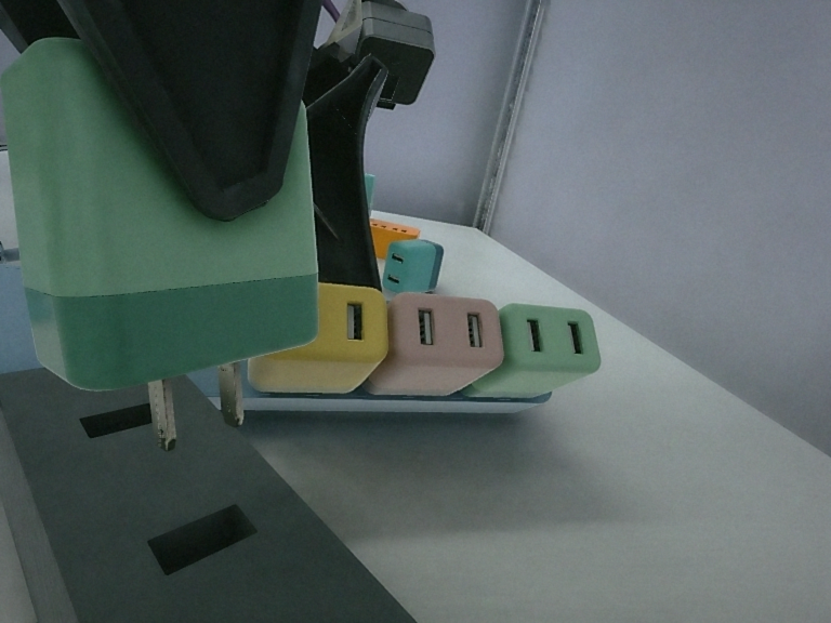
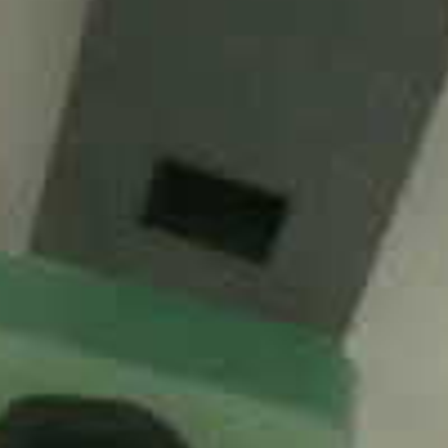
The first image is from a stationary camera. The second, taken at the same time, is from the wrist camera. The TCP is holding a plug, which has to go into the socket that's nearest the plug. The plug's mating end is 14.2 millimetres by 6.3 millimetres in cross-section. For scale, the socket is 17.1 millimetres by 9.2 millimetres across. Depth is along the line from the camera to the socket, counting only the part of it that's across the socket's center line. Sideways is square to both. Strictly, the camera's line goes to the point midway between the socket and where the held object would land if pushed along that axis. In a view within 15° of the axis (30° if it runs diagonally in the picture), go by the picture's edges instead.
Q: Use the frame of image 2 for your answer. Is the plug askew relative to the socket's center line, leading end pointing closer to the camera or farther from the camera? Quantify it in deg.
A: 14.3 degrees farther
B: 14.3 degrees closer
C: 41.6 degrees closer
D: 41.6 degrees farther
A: B

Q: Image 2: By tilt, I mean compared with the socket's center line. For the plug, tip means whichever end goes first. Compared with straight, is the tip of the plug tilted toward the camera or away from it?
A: The tip is tilted 14.3° toward the camera.

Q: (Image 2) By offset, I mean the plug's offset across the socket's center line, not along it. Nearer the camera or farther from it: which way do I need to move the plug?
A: Nearer the camera.

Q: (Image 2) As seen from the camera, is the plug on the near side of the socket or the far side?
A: far

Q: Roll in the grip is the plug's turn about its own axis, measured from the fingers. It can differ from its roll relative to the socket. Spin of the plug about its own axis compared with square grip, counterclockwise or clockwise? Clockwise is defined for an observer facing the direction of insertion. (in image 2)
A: Counterclockwise
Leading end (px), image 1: (201, 436)
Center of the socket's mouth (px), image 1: (204, 536)
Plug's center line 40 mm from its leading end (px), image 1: (181, 217)
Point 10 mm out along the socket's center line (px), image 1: (207, 493)
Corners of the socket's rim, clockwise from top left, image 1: (146, 540), (236, 503), (258, 532), (166, 576)
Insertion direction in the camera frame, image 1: [-0.20, 0.93, 0.32]
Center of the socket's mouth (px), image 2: (212, 211)
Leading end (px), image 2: (167, 302)
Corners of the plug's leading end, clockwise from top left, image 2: (109, 266), (234, 300), (223, 337), (101, 304)
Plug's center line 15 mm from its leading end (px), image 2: (140, 384)
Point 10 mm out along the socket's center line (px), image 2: (202, 233)
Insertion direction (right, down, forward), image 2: [0.15, -0.37, 0.92]
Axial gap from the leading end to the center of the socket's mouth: 18 mm
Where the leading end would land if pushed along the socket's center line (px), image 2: (187, 255)
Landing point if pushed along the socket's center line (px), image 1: (196, 512)

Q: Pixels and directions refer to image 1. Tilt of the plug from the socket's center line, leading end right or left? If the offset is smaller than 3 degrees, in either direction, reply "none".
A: Right
